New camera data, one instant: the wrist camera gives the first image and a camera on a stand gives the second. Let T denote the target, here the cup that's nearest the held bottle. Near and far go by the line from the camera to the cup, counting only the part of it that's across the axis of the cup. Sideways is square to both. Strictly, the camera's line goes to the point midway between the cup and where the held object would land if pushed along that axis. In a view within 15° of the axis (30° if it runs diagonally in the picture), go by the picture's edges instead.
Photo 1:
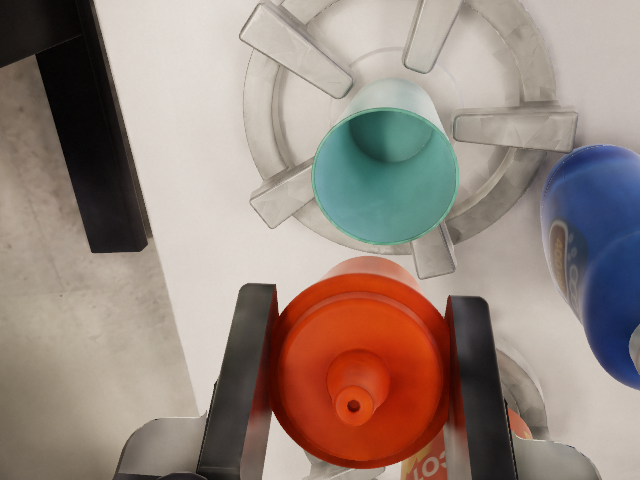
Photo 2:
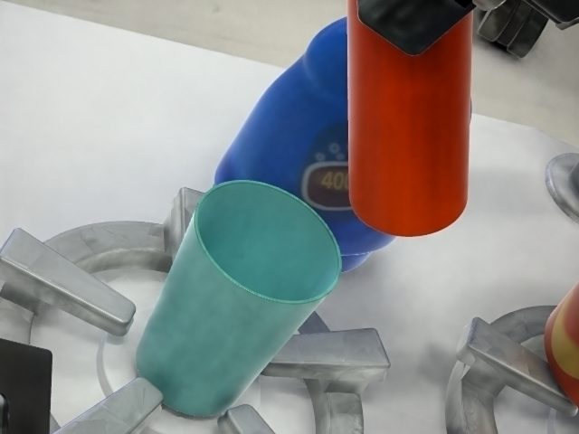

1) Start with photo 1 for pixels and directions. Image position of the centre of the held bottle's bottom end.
x=368, y=313
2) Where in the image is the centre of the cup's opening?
x=384, y=179
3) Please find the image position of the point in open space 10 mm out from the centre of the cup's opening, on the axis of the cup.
x=382, y=191
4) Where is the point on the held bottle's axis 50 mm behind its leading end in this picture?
x=364, y=339
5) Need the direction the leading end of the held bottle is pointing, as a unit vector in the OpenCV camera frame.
[0.09, -0.01, 1.00]
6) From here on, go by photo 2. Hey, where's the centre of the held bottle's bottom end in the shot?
x=408, y=197
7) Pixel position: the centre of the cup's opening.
x=269, y=240
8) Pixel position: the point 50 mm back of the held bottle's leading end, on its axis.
x=409, y=66
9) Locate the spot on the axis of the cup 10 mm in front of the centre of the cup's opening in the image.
x=282, y=219
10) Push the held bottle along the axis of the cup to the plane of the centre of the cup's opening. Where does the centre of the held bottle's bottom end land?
x=358, y=272
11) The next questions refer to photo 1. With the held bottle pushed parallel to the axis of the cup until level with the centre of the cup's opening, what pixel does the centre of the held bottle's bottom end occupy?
x=374, y=259
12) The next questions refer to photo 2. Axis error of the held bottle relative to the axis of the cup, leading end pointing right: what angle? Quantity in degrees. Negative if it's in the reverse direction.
+24
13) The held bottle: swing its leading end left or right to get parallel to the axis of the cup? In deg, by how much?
left, 24°
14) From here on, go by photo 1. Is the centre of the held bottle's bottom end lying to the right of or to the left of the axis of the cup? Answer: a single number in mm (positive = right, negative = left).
-0.4
